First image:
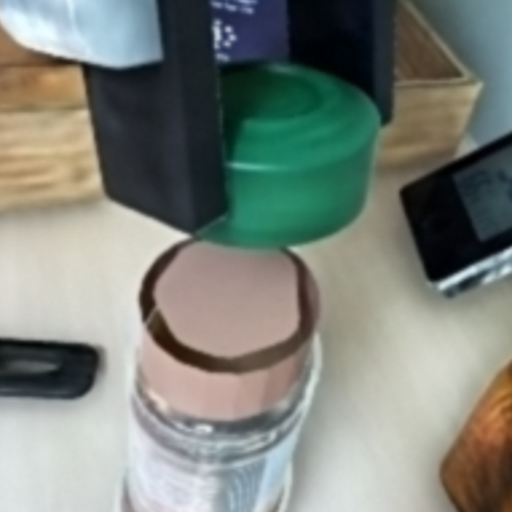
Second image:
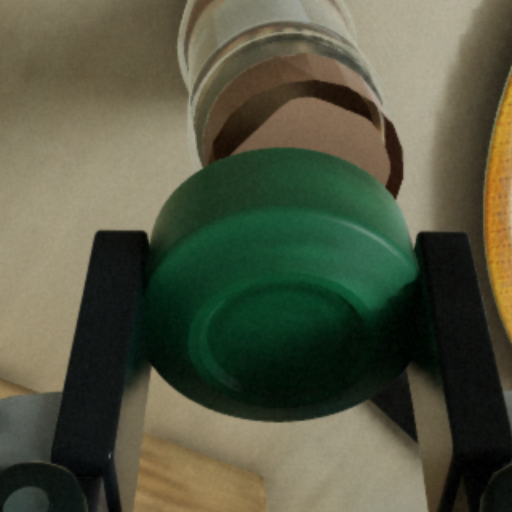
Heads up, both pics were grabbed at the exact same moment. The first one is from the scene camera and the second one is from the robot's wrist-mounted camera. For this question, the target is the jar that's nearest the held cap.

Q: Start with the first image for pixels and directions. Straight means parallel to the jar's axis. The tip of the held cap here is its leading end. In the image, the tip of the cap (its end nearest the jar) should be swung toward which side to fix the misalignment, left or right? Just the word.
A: left
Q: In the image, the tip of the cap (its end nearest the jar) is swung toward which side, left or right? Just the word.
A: right
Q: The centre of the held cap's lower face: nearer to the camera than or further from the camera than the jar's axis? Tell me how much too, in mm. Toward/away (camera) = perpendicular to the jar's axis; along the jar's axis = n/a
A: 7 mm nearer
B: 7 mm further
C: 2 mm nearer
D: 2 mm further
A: B
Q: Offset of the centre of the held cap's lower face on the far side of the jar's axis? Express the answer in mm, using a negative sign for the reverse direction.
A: +7
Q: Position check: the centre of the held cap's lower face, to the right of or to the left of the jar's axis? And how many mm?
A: right, 3 mm
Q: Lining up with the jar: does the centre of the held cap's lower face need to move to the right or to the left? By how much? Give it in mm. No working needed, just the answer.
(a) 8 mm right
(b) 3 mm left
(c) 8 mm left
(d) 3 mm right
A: b
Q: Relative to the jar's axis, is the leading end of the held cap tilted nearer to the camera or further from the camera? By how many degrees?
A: nearer, 10 deg
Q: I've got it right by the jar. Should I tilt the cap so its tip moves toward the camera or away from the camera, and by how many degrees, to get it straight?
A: Tip away from the camera, 10°
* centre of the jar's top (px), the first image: (231, 291)
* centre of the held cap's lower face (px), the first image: (261, 183)
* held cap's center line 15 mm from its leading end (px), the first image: (263, 111)
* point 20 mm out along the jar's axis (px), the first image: (241, 220)
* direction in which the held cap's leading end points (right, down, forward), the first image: [-0.10, 0.87, 0.48]
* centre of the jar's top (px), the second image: (308, 179)
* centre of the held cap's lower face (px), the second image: (280, 255)
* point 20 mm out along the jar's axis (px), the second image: (323, 230)
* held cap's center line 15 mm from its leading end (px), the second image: (282, 322)
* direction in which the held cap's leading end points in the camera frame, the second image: [-0.05, -0.59, 0.81]
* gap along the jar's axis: 23 mm
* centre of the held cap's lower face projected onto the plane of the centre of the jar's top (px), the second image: (268, 192)
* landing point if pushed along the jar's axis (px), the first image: (248, 265)
